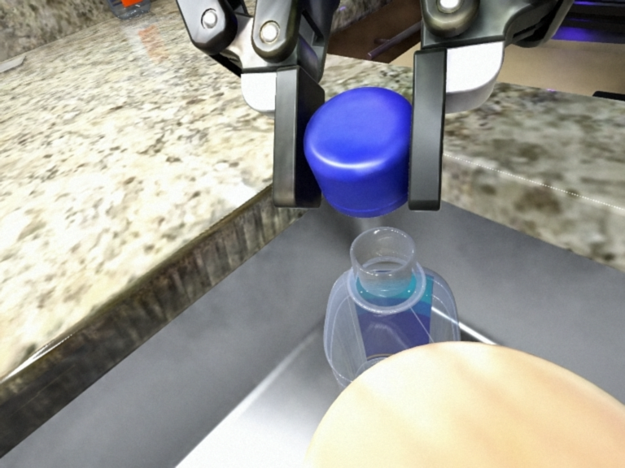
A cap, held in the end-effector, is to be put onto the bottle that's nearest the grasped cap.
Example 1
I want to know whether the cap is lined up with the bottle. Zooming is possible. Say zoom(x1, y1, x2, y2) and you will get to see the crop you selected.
zoom(220, 30, 550, 360)
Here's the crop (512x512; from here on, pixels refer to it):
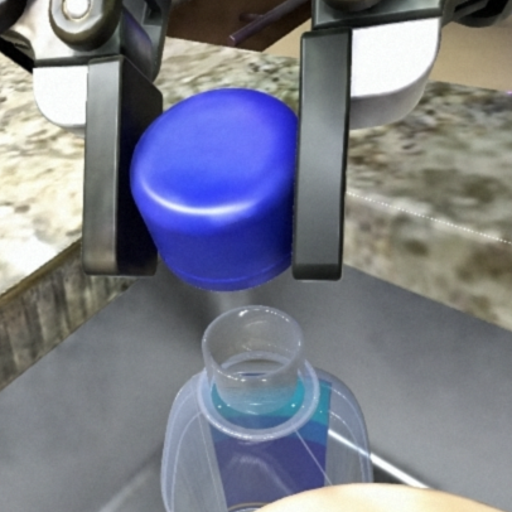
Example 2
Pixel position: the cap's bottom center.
(232, 223)
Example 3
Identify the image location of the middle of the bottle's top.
(252, 341)
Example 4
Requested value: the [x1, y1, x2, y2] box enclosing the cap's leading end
[156, 160, 313, 292]
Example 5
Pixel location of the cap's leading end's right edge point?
(313, 208)
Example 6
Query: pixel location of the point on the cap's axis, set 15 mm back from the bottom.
(218, 174)
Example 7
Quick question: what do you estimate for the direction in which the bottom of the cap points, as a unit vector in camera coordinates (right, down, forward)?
[0.29, 0.43, 0.85]
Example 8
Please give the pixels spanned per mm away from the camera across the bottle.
3.0
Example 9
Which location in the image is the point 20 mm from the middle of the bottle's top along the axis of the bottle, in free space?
(246, 282)
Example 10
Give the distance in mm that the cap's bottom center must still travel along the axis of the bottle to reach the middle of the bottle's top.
38 mm
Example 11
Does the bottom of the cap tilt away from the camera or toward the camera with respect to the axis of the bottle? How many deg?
18 deg away
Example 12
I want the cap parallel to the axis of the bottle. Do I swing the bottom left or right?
left
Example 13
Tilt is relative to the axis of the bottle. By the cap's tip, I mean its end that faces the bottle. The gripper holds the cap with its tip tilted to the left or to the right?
The tip is tilted to the right.
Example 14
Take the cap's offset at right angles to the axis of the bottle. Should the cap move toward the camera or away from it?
away
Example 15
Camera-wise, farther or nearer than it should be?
Nearer
